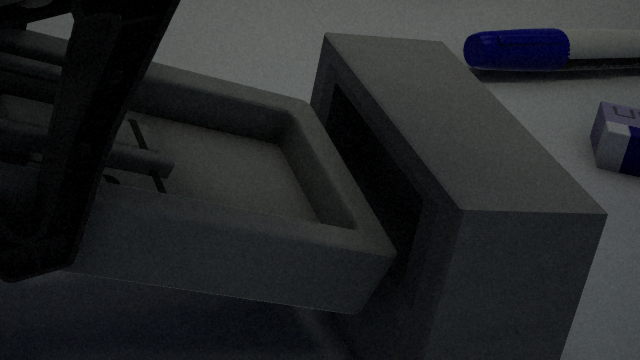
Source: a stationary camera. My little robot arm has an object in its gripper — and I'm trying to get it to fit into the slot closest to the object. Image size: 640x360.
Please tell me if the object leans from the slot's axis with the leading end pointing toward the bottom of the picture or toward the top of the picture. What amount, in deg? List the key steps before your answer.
Leading end at [334, 203]
50 mm back along its center line: [142, 163]
If it were straight, that would be at [120, 196]
The difference has a component of 33.5 px toward the top of the picture
At about 4.68 px/mm, that's 33.5 / 4.68 = 7.2 mm
Its tail end leans asin(7.2 / 50) = 8° that way, so its leading end points toward the bottom of the picture
Answer: 8 deg down

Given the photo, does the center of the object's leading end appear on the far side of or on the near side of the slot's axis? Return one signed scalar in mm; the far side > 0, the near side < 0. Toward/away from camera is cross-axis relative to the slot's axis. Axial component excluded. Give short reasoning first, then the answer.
Leading end at [334, 203], slot at [366, 175]
Gap along the axis ≈ 5.5 mm
Pushed straight in, it lands at [356, 203]
Its miss has a component of 8.9 px to the far side
Scale that way ≈ 1.64 px/mm
Offset = 8.9 / 1.64 = 5.4 mm
Answer: 5.4

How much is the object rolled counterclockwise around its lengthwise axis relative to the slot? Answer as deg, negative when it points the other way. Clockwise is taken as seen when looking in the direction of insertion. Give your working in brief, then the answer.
Across its leading end, its midline runs from [316, 232] to [353, 173]
Matched to the slot, that would run from [318, 235] to [350, 169]
So it's rolled about 9° clockwise
Answer: -9

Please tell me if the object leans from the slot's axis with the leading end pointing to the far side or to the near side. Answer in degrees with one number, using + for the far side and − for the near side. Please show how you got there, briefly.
If it were straight, the object would be seen about 69° from end-on
It's seen about 55° from end-on
Its tail end leans 69 - 55 = 14° to the near side, so its leading end points to the far side
Answer: 14

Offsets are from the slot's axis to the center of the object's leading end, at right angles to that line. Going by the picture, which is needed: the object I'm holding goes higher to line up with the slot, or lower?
higher

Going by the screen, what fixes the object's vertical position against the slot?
Bring it higher
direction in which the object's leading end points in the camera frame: [0.81, 0.18, 0.56]
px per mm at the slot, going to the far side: 1.7
